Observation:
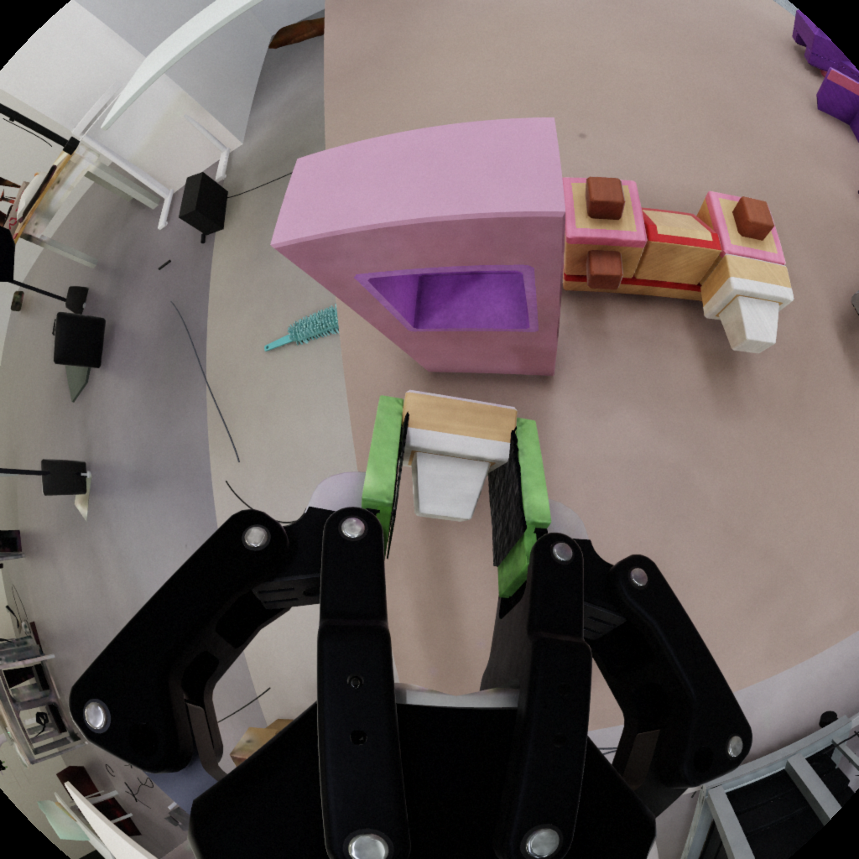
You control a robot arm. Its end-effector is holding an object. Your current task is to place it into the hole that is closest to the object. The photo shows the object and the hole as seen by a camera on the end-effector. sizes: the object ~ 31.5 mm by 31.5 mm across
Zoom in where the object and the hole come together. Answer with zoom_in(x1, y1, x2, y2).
zoom_in(230, 170, 620, 560)
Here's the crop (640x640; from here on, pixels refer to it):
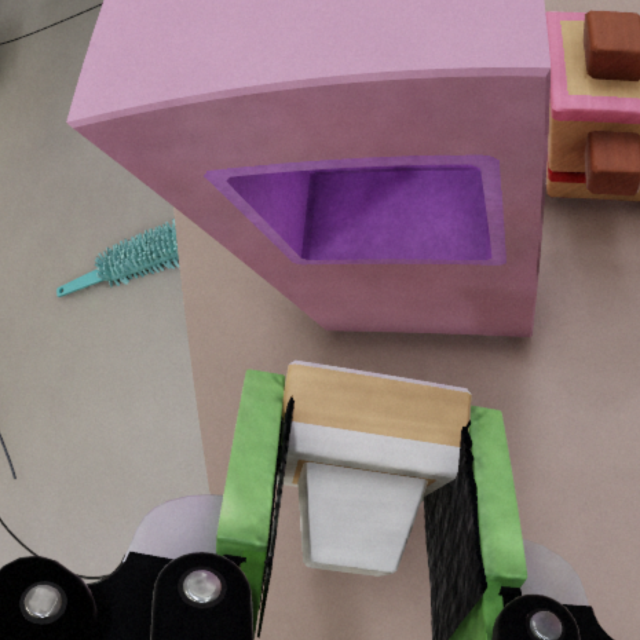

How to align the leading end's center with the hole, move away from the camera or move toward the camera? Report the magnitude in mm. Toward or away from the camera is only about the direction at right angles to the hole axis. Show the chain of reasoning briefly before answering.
Leading end at (368, 400), hole at (373, 220)
Gap along the axis ≈ 27.2 mm
Pushed straight in, it lands at (378, 263)
Its miss has a component of 42.4 px away from the camera
Scale that way ≈ 1.97 px/mm
Offset = 42.4 / 1.97 = 21.5 mm
Answer: 21.5 mm toward

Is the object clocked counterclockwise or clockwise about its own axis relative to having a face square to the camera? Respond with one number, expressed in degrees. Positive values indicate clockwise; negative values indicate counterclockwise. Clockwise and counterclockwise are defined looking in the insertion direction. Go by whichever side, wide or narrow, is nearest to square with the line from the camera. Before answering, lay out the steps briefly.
Across its leading end, its midline runs from (285, 387) to (448, 413)
Square to the camera, that would run from (285, 390) to (450, 410)
So it's rolled about 7° clockwise
Answer: 7

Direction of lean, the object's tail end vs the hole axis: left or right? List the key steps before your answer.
Leading end at (368, 400)
30 mm back along its center line: (348, 559)
If it were straight, that would be at (354, 559)
The difference has a component of 6.2 px left
At about 5.47 px/mm, that's 6.2 / 5.47 = 1.1 mm
Its tail end leans asin(1.1 / 30) = 2° that way, so its leading end points right
Answer: Left

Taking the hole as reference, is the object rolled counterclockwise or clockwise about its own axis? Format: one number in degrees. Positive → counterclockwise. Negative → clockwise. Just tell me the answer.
-21

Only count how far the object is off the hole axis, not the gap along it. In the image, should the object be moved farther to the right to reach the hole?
No

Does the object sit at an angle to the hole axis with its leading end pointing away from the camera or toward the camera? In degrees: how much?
11 deg away

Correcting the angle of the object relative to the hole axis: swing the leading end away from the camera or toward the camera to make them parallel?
Toward
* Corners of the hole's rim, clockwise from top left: (222, 177), (479, 164), (492, 260), (303, 260)
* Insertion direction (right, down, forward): [0.09, -0.99, 0.08]
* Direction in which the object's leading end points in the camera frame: [0.13, -0.95, 0.27]
